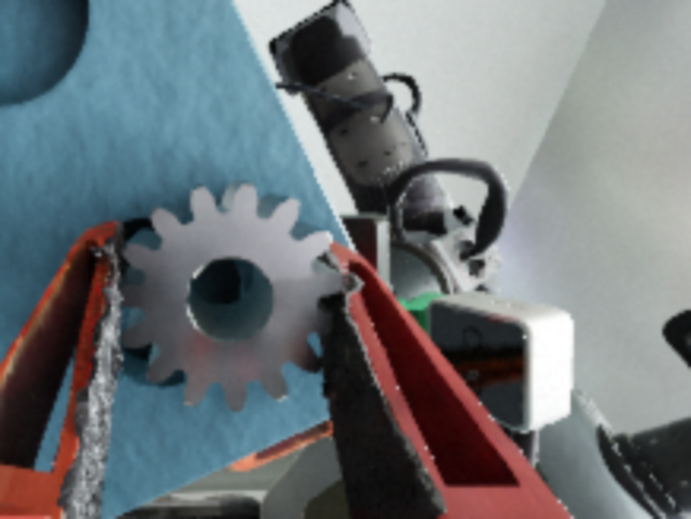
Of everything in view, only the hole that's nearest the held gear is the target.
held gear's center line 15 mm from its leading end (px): [225, 287]
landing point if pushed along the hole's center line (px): [220, 269]
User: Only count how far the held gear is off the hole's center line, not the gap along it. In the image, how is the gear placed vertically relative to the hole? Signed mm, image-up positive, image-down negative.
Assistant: +8.8 mm
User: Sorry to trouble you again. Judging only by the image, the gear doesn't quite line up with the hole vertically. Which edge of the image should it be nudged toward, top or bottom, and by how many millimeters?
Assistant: Bottom, 8.8 mm
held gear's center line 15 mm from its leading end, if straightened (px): [223, 289]
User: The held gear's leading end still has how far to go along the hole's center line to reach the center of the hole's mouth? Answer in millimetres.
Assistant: Unclear from this far: roughly 0 to 11 mm. A closer look would help.
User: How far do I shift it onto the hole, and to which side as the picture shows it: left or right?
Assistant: 15.4 mm to the left
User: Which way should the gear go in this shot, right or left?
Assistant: It should go left.
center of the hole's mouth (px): [156, 304]
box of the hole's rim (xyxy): [69, 216, 245, 386]
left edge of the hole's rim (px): [68, 303]
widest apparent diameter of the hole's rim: 176 px
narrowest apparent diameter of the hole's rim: 170 px
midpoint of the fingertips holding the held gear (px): [219, 253]
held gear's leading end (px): [221, 272]
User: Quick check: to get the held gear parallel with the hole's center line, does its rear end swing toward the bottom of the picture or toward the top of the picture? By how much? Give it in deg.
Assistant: 1° down
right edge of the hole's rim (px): [245, 304]
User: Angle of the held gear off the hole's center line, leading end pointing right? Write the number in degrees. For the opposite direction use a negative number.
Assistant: -2
